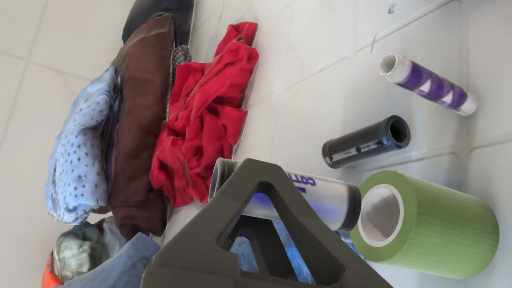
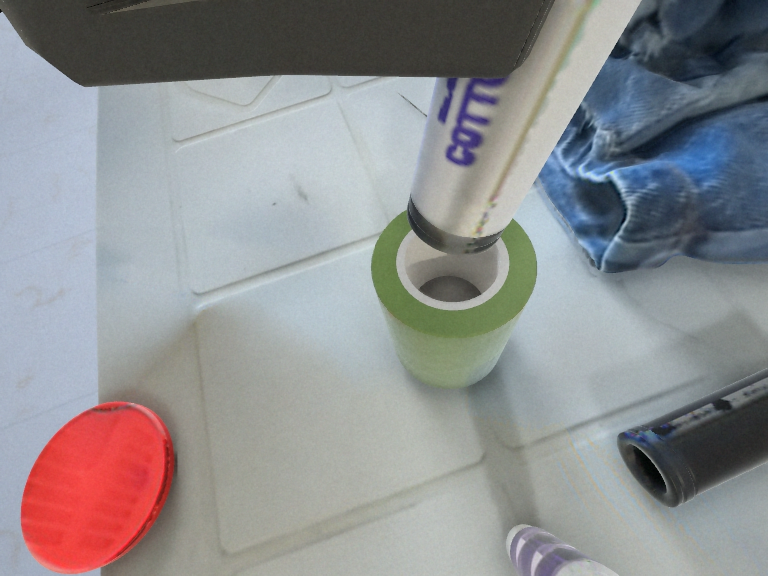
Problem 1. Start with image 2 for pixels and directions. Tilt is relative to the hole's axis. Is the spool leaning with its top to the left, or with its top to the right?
Top to the right

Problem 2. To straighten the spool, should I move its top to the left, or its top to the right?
Top to the left

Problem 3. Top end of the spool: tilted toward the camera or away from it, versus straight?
Away

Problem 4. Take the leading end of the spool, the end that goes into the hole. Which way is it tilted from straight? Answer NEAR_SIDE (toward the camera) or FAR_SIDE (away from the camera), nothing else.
NEAR_SIDE

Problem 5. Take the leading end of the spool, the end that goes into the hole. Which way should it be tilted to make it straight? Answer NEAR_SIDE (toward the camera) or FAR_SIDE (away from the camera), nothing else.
FAR_SIDE
